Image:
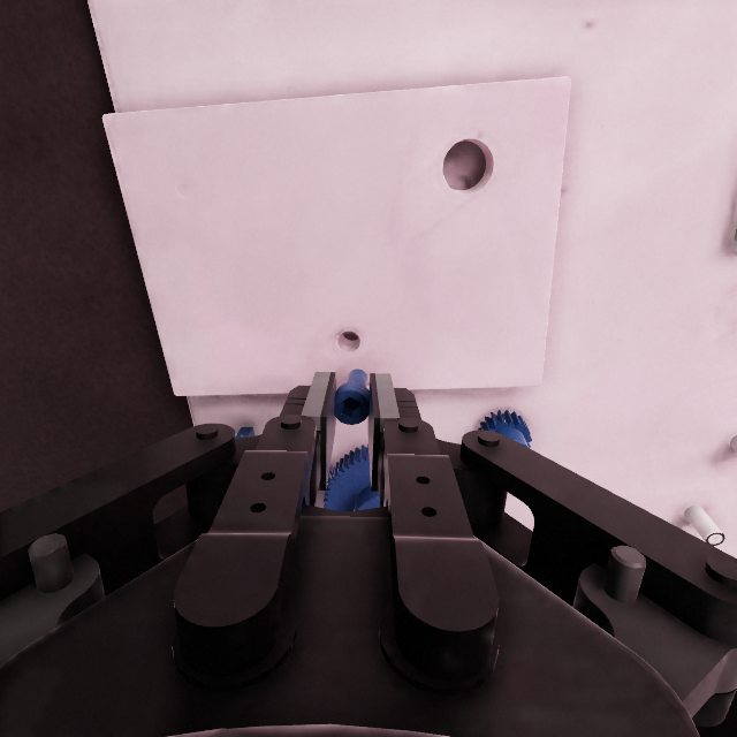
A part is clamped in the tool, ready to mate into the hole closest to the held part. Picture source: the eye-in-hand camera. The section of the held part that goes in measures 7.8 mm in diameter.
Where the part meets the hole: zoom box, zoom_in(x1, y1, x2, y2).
zoom_in(290, 310, 440, 460)
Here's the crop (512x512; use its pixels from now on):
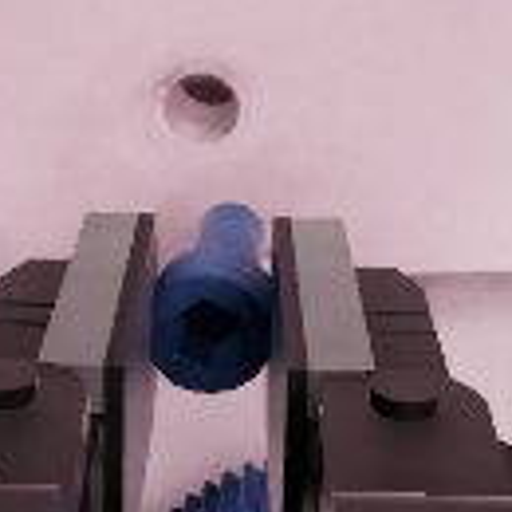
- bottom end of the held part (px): [231, 234]
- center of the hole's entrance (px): [200, 110]
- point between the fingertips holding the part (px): [211, 337]
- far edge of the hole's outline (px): [192, 143]
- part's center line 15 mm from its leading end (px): [219, 287]
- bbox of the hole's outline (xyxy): [163, 74, 237, 144]
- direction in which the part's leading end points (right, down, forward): [0.06, -0.33, 0.94]
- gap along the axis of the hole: 10 mm
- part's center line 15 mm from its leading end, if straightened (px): [218, 298]
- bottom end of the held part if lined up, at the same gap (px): [190, 144]
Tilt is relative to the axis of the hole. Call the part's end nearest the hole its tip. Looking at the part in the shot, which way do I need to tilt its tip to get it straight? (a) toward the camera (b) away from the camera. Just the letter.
a
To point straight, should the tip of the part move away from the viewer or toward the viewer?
toward
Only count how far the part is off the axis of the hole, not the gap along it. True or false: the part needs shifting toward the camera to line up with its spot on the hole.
True
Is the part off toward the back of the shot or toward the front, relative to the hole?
Toward the back
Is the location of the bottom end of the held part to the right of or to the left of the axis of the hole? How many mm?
7 mm right
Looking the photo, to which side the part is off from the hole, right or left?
Right
